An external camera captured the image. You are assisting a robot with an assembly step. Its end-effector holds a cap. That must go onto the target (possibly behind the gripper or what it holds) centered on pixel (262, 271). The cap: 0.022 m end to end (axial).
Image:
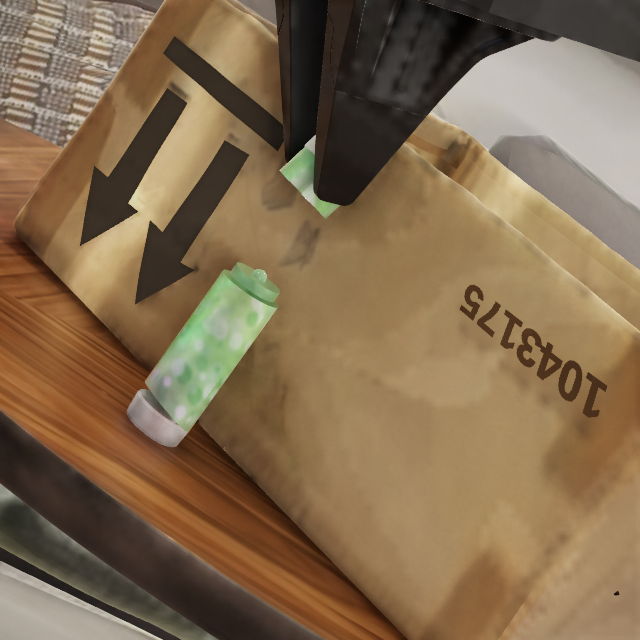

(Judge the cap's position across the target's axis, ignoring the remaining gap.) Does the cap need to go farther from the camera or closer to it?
Closer to the camera, by 2.5 mm.

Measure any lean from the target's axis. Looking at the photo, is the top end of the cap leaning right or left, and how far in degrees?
Right, 12°

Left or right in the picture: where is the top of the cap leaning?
Right

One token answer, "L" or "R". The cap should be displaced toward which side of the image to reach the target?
R

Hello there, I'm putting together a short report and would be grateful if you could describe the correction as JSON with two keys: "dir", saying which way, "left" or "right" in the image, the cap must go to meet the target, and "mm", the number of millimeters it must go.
{"dir": "right", "mm": 3.0}

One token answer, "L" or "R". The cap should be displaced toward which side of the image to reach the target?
R

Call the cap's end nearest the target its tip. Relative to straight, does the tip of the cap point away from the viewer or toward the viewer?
toward
